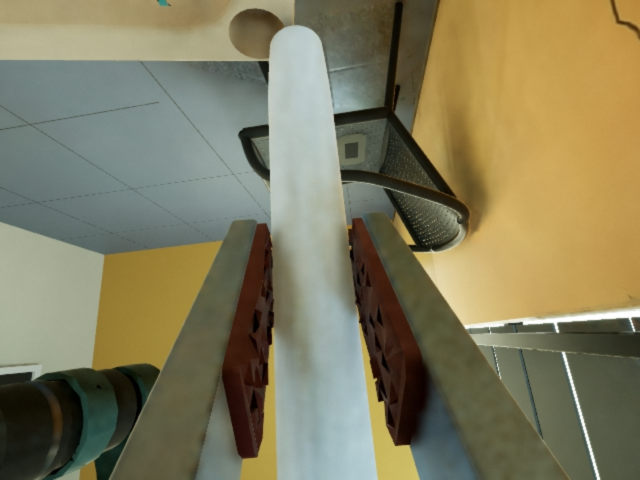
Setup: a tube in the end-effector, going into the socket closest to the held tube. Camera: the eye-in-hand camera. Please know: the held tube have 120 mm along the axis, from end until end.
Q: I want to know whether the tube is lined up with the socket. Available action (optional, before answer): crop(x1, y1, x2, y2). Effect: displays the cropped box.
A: crop(130, 0, 440, 310)
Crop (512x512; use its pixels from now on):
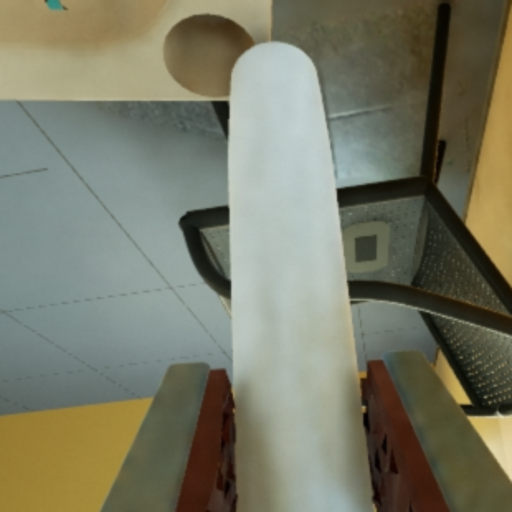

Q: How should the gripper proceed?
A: Swing the tube's rear end 4° to the far side, pivoting on its leading end. Shift the tube 10.7 mm left and 1.3 mm to the near side. Then push it straight in.

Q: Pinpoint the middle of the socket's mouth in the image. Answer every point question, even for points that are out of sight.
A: (211, 58)

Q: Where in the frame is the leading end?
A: (274, 81)

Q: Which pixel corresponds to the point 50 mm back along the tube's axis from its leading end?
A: (292, 335)

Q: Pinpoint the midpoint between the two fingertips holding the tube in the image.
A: (299, 417)

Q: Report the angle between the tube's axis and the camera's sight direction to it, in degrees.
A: 40°

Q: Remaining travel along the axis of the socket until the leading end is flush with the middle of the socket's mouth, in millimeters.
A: 3.7 mm

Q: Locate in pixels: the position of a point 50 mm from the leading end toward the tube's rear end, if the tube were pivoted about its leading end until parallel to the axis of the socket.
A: (294, 344)

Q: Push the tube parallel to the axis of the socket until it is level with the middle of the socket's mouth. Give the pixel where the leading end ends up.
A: (273, 64)
